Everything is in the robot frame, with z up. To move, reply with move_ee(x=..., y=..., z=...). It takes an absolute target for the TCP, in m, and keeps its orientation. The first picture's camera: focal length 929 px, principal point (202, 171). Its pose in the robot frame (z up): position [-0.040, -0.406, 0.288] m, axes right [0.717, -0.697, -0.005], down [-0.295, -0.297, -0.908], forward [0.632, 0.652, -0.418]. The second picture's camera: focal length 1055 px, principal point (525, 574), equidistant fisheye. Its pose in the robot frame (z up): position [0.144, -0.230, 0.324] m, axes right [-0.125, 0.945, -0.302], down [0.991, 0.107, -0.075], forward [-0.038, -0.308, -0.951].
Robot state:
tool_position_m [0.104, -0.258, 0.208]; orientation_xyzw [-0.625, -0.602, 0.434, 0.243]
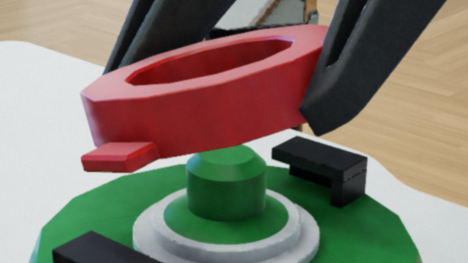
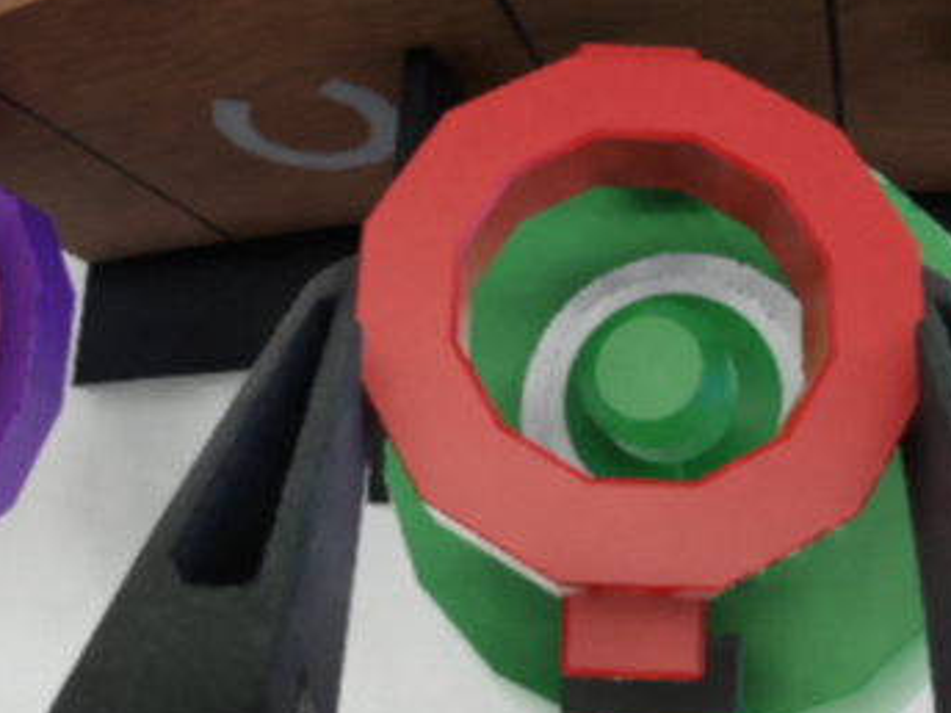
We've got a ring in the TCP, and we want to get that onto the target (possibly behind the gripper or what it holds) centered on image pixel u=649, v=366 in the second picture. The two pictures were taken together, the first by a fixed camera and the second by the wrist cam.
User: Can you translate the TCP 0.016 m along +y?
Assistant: move_ee(x=0.104, y=-0.242, z=0.208)
